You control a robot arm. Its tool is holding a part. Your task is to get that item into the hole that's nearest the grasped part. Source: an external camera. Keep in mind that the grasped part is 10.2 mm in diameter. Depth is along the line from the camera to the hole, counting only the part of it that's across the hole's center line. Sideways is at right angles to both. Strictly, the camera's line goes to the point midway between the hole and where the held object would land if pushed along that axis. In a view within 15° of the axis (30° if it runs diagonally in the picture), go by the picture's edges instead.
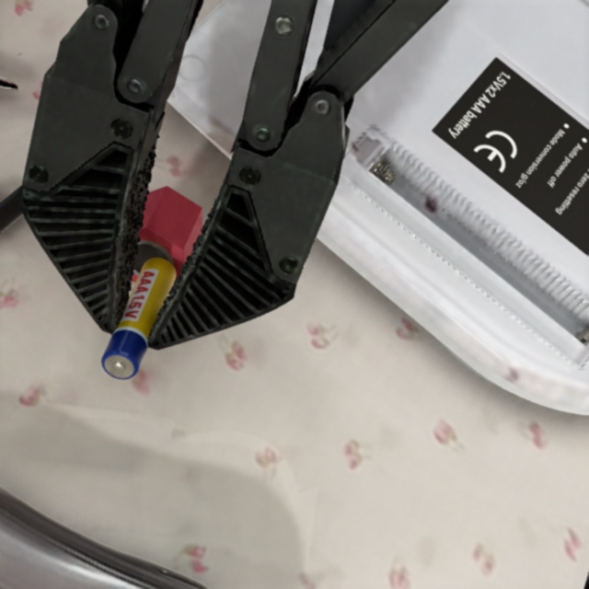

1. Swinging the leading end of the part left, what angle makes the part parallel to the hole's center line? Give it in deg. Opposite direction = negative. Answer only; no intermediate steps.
-1

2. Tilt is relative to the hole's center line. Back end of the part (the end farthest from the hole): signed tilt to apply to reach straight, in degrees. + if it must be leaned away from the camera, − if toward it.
4°

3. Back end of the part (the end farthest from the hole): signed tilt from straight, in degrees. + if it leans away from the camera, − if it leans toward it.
-4°
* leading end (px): (160, 270)
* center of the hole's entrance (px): (148, 260)
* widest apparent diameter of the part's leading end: 34 px
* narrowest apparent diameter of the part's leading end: 26 px
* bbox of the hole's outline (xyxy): [128, 243, 168, 277]
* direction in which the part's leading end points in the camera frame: [0.14, -0.61, 0.78]
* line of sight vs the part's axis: 40 degrees
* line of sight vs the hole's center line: 43 degrees
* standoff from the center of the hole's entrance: 2 mm
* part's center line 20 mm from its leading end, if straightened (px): (139, 314)
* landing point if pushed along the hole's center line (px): (162, 265)
